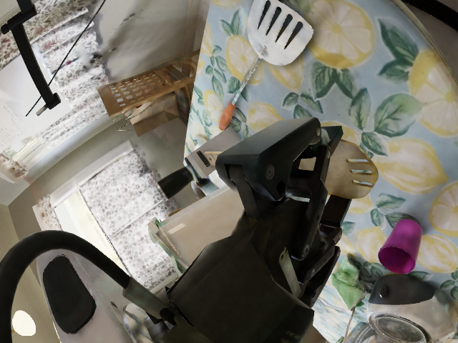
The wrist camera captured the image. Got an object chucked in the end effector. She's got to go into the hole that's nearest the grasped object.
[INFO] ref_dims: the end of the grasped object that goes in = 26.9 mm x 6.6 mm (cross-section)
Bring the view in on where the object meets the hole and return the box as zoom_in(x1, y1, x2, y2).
zoom_in(140, 120, 240, 220)
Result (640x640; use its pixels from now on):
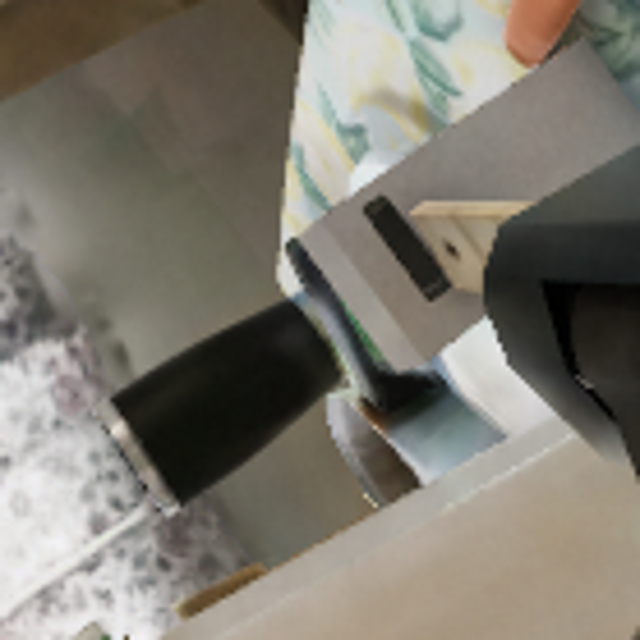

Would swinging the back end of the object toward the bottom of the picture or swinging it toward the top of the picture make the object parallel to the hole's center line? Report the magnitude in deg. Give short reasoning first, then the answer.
Leading end at [440, 245]
20 mm back along its center line: [473, 247]
If it were straight, that would be at [461, 232]
The difference has a component of 13.9 px toward the bottom of the picture
At about 3.71 px/mm, that's 13.9 / 3.71 = 3.7 mm
Its back end leans asin(3.7 / 20) = 11° that way, so its leading end points toward the top of the picture
Answer: Up, 11 degrees

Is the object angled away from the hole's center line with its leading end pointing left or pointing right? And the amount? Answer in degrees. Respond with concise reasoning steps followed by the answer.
Leading end at [440, 245]
20 mm back along its center line: [473, 247]
If it were straight, that would be at [461, 232]
The difference has a component of 13.4 px right
At about 3.63 px/mm, that's 13.4 / 3.63 = 3.7 mm
Its back end leans asin(3.7 / 20) = 11° that way, so its leading end points left
Answer: Left, 11 degrees
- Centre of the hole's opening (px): [407, 247]
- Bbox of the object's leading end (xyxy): [412, 205, 467, 283]
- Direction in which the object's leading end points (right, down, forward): [-0.53, -0.09, 0.84]
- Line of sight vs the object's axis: 26 degrees

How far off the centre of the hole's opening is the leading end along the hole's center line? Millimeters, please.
Unclear at this size: about 0 to 20 mm. A closer look would help.
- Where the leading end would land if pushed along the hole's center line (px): [434, 248]
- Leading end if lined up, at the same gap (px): [412, 243]
